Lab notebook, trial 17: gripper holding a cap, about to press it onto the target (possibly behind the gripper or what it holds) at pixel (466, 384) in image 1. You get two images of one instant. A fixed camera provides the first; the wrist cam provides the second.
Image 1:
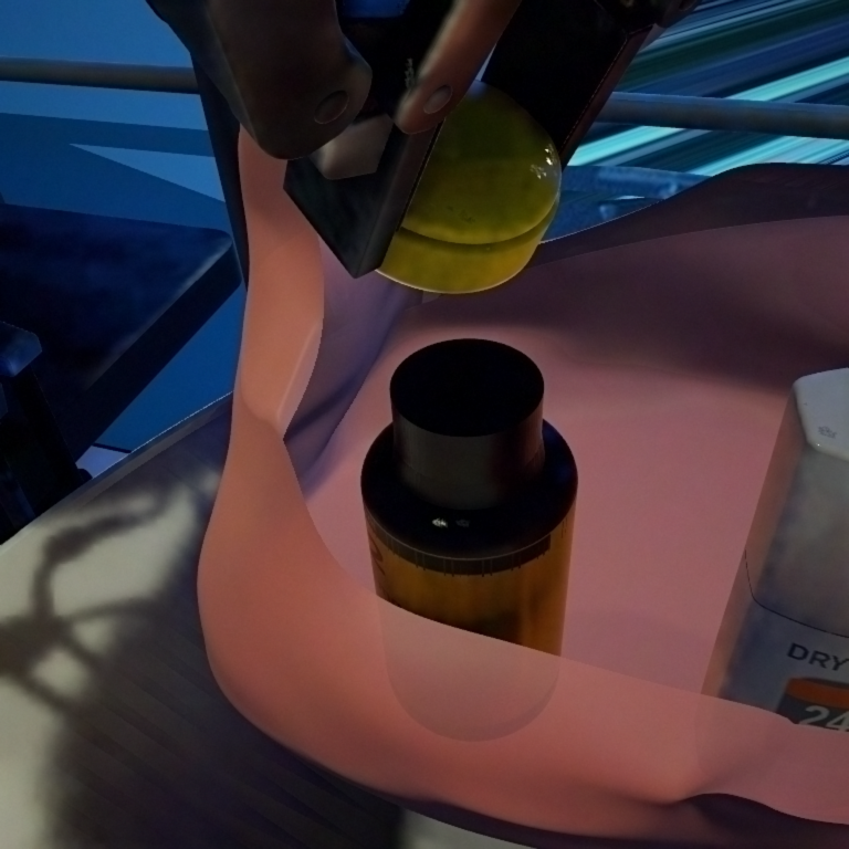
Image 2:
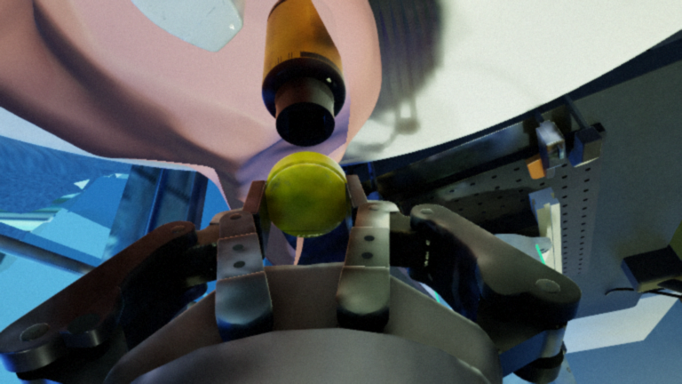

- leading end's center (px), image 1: [433, 206]
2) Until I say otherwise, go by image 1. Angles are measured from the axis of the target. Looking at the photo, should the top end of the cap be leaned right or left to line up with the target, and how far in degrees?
Left, 15°
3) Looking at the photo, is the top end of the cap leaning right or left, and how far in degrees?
Right, 15°
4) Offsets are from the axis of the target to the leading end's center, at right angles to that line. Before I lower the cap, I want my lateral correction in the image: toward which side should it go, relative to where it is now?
The right.
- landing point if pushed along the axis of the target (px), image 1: [441, 365]
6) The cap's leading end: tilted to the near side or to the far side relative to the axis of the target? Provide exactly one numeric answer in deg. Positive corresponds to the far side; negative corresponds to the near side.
17
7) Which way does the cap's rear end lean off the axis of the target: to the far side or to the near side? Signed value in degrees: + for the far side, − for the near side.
-17
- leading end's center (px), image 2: [307, 189]
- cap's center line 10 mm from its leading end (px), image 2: [307, 199]
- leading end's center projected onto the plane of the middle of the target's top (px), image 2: [305, 136]
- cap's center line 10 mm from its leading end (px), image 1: [446, 165]
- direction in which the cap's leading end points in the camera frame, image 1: [-0.21, 0.50, 0.84]
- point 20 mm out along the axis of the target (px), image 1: [464, 303]
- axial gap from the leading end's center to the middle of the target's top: 37.0 mm
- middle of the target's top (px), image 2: [305, 125]
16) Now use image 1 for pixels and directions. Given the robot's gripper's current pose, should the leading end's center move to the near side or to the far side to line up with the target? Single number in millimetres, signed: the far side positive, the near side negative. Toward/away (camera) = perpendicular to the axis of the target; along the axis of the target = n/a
-6.5
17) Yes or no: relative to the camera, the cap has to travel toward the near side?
Yes
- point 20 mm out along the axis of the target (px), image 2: [306, 152]
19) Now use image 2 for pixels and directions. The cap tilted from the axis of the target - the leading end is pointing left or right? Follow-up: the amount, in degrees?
right, 1 degree
